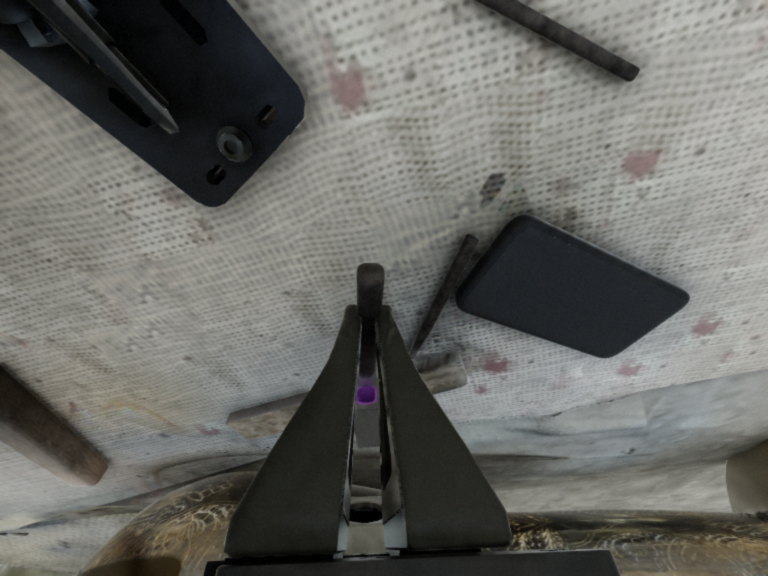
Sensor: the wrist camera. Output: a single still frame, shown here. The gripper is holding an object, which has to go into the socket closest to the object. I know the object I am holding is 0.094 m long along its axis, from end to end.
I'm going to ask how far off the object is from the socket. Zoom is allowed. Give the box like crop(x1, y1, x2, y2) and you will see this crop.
crop(320, 330, 420, 430)
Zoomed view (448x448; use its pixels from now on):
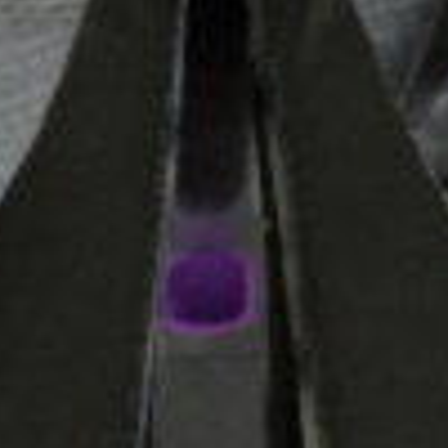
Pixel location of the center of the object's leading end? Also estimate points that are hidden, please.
(204, 247)
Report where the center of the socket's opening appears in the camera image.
(207, 289)
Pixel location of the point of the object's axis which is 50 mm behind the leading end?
(212, 47)
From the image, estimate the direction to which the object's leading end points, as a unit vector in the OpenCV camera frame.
[-0.06, 0.63, 0.77]
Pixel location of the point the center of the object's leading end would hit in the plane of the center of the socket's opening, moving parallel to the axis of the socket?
(207, 269)
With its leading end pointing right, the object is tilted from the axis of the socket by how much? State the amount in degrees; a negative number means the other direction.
-4
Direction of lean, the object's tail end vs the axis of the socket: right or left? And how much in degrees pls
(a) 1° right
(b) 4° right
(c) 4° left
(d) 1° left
b
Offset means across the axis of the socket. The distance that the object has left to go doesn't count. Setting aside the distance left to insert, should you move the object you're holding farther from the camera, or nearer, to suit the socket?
Nearer
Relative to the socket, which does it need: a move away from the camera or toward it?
toward
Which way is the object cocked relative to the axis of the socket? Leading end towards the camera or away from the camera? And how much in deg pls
Away, 13°
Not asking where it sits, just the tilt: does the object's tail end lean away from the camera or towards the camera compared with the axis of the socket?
Towards
